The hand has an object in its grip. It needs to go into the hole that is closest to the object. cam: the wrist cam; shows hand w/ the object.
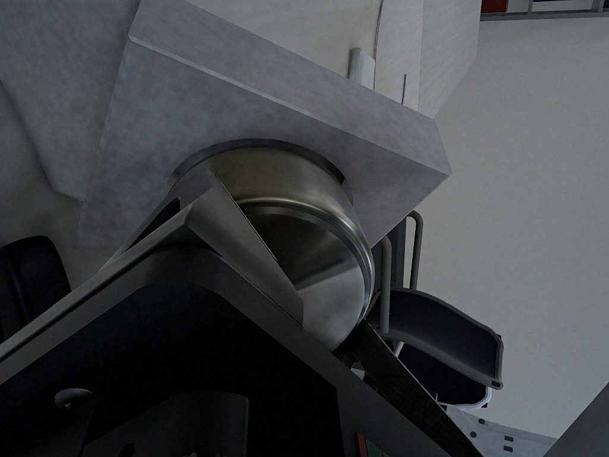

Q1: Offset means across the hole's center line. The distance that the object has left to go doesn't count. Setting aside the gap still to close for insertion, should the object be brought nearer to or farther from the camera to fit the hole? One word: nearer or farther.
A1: farther

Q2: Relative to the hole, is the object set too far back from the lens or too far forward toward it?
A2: Too far forward toward the lens, 1 mm.

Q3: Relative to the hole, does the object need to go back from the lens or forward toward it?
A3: Back from the lens, 1 mm.

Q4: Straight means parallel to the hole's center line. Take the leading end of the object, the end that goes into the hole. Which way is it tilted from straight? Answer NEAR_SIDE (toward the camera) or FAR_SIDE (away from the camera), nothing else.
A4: FAR_SIDE

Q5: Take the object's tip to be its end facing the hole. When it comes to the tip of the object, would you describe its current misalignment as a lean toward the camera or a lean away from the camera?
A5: Away

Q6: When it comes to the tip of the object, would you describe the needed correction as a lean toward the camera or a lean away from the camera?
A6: Toward

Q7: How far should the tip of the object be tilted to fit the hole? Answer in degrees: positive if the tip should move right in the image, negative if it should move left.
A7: +2.9°

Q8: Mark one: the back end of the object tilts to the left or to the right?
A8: right
